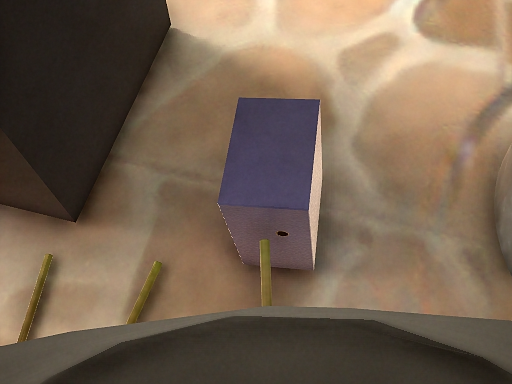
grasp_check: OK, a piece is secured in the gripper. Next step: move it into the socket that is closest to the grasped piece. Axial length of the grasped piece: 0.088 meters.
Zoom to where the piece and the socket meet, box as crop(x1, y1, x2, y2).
crop(200, 200, 330, 330)
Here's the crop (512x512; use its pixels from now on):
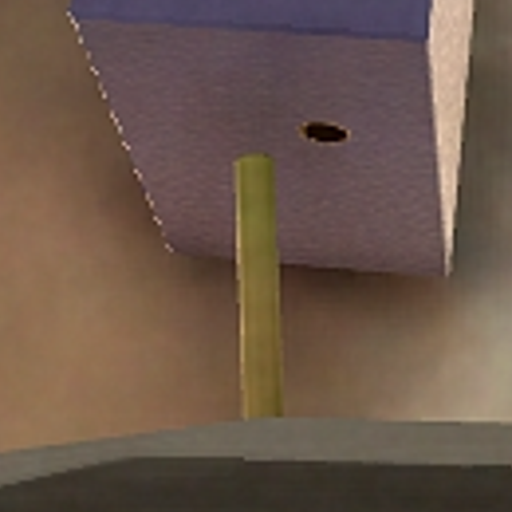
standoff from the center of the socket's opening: 6 mm
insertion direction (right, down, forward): [0.14, -0.87, 0.47]
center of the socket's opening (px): (323, 132)
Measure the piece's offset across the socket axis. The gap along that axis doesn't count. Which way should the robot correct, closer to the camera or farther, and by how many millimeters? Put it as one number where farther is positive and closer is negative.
+5 mm
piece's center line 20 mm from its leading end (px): (259, 361)
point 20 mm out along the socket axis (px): (299, 322)
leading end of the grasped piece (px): (254, 161)
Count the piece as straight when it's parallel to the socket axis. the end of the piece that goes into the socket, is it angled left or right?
left
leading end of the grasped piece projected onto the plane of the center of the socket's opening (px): (262, 105)
